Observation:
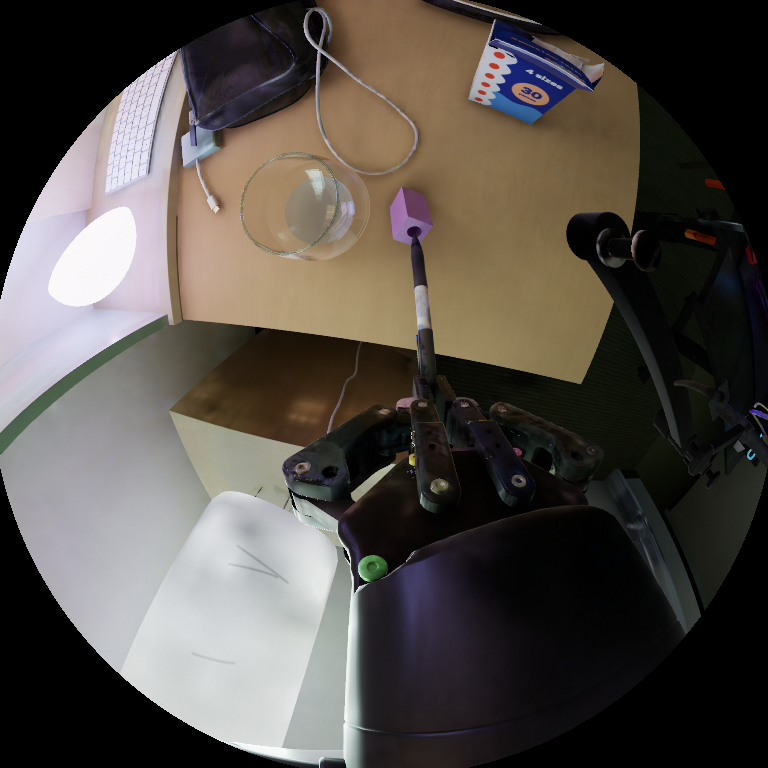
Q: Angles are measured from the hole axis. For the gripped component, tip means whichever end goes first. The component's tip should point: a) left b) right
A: a
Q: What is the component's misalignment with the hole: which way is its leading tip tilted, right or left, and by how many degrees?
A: Right, 2 degrees
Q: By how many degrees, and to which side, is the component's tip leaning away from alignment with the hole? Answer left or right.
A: 2 degrees, right
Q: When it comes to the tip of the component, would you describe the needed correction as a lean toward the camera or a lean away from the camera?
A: Away
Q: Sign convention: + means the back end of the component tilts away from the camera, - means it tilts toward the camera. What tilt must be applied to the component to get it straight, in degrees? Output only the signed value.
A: -11
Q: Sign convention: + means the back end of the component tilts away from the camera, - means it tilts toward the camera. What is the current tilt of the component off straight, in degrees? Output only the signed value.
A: +11
